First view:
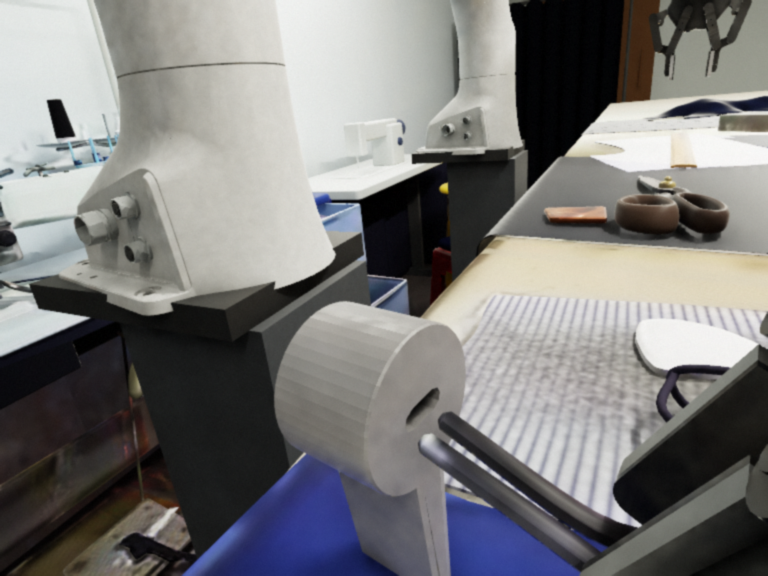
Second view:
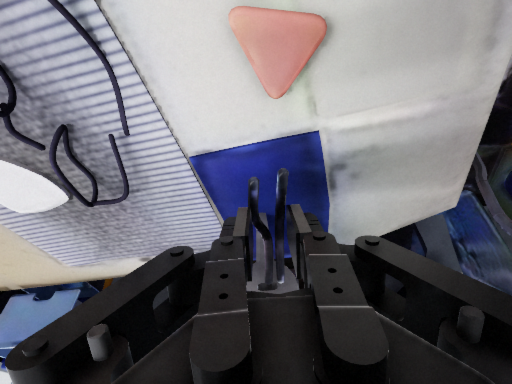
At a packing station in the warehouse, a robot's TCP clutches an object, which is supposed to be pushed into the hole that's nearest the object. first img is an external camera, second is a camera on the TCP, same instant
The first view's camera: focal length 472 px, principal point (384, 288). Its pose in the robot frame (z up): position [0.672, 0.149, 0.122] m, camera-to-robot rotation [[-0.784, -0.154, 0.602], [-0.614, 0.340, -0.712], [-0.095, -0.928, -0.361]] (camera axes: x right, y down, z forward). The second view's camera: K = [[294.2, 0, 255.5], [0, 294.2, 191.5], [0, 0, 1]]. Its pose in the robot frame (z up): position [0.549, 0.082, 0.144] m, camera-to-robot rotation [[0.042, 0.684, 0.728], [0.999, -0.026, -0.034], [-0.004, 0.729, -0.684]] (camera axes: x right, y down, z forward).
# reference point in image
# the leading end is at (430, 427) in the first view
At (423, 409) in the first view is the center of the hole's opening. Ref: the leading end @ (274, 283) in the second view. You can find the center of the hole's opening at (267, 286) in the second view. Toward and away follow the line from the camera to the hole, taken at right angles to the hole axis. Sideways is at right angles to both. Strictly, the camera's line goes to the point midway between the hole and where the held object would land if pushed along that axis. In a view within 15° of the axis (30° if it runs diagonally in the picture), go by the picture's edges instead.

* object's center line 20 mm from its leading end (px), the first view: (520, 494)
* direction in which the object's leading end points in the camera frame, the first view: [-0.76, -0.47, 0.45]
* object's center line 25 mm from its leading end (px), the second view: (274, 249)
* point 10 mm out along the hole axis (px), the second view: (267, 278)
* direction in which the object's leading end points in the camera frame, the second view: [0.03, 0.90, 0.45]
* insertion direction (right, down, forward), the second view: [0.04, 0.68, 0.73]
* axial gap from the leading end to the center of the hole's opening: 4.7 mm
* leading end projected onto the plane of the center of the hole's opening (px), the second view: (274, 286)
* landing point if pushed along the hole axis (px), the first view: (411, 419)
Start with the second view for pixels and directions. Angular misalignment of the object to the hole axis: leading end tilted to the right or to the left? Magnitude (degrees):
0 degrees
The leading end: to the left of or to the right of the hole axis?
right
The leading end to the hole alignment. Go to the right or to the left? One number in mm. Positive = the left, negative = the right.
4.3
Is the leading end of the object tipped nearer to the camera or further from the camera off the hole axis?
nearer
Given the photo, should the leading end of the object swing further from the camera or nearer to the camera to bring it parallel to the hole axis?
further
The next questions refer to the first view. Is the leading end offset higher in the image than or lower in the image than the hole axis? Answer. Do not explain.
lower
